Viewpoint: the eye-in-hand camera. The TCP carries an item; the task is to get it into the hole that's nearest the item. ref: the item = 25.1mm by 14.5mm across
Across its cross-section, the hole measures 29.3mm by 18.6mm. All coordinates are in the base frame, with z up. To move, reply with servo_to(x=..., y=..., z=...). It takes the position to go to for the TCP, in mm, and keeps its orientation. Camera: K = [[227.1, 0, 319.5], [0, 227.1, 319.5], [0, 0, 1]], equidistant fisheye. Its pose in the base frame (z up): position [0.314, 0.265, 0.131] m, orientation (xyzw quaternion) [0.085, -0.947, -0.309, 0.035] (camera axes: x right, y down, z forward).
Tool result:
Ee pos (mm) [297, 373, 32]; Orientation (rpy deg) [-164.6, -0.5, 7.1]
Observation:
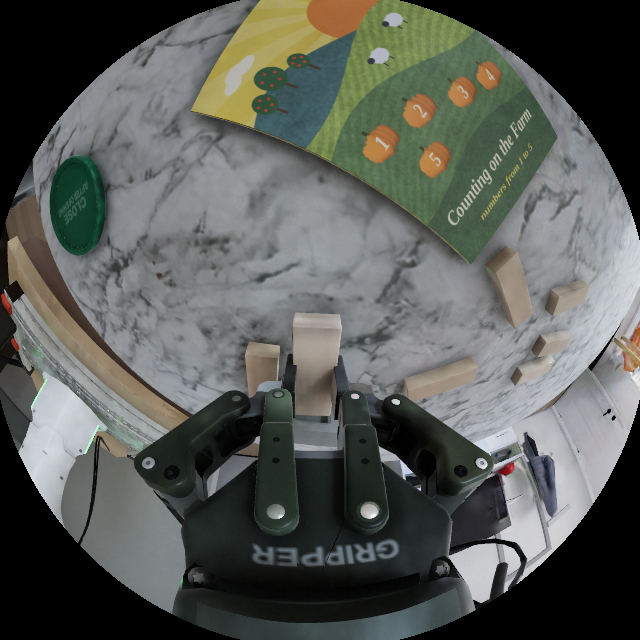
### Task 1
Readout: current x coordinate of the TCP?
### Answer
297 mm
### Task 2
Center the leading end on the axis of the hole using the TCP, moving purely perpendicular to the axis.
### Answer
servo_to(x=294, y=373, z=26)
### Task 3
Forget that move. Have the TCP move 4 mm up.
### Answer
servo_to(x=297, y=373, z=36)
